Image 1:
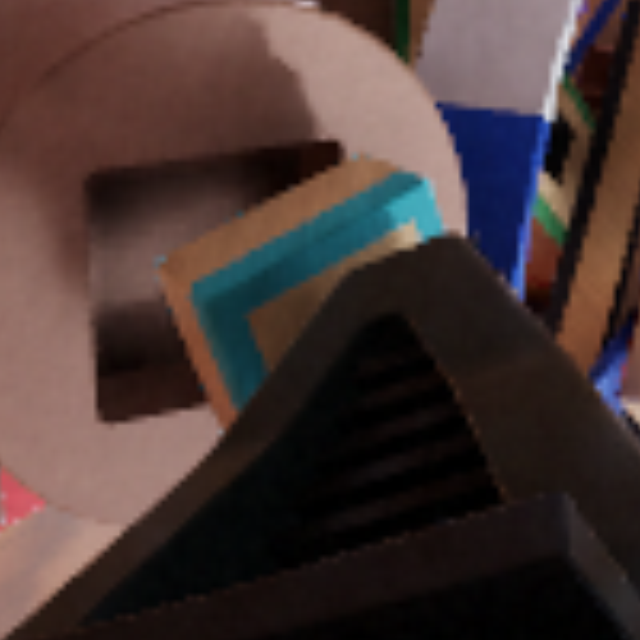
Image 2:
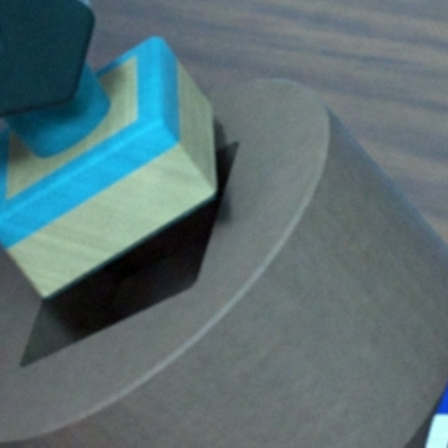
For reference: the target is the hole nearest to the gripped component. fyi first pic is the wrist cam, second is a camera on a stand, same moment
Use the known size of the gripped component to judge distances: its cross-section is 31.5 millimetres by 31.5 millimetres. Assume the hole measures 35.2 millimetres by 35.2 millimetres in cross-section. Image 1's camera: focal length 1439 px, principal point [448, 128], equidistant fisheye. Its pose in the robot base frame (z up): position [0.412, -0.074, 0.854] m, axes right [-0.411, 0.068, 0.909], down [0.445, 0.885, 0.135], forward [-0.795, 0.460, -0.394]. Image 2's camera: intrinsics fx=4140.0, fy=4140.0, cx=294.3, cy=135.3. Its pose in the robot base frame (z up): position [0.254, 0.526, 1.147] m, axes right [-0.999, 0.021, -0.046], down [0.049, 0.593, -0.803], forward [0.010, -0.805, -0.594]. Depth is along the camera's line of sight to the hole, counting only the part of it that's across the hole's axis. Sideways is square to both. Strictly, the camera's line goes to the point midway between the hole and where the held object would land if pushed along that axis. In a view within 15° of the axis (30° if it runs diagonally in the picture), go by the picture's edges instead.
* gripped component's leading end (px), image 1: [298, 308]
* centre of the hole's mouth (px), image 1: [219, 282]
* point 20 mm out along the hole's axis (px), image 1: [284, 345]
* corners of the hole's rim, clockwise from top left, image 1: [84, 171], [344, 137], [338, 377], [97, 427]
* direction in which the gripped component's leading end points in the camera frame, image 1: [-0.55, -0.20, 0.81]
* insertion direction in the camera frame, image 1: [-0.51, -0.28, 0.81]
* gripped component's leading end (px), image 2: [131, 205]
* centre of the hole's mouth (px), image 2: [130, 253]
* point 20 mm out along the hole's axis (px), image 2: [48, 164]
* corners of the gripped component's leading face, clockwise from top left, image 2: [46, 212], [215, 108], [221, 197], [44, 305]
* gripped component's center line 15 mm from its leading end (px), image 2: [75, 130]
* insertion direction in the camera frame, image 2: [0.60, 0.69, 0.41]
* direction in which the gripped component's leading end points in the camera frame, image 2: [0.55, 0.75, 0.38]
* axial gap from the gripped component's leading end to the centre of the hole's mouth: 8.2 mm
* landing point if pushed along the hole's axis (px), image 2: [164, 241]
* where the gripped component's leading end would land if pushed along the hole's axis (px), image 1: [271, 284]

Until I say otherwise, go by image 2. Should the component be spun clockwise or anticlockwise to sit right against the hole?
clockwise

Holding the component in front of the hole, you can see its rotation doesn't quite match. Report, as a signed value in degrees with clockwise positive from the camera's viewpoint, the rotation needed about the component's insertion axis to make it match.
+18 degrees

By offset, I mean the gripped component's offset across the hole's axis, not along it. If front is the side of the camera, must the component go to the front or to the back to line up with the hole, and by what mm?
To the back, 5.5 mm.

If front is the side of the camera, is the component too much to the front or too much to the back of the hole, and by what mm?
Too much to the front, 5.5 mm.

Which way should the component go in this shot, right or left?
It should go left.

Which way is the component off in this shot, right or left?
It's off to the right.

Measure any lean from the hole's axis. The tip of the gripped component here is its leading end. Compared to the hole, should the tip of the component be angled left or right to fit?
Right.

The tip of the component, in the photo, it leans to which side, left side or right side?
left

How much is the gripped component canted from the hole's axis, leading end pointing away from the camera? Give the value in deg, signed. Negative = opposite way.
-2

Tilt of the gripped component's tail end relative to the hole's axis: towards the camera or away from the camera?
away
